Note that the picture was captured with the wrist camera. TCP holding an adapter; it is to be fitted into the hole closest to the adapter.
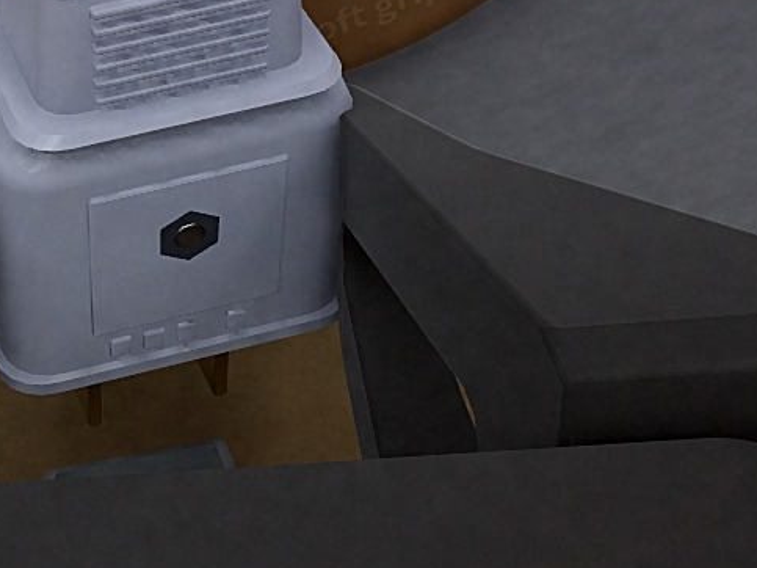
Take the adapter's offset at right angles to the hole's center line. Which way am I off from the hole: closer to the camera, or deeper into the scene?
Deeper into the scene.
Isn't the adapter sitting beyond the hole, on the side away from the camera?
Yes
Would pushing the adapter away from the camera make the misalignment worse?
Yes
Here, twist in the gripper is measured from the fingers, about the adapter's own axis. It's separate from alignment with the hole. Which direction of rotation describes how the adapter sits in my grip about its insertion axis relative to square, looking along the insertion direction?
Counterclockwise
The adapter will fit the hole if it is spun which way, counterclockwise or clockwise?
clockwise
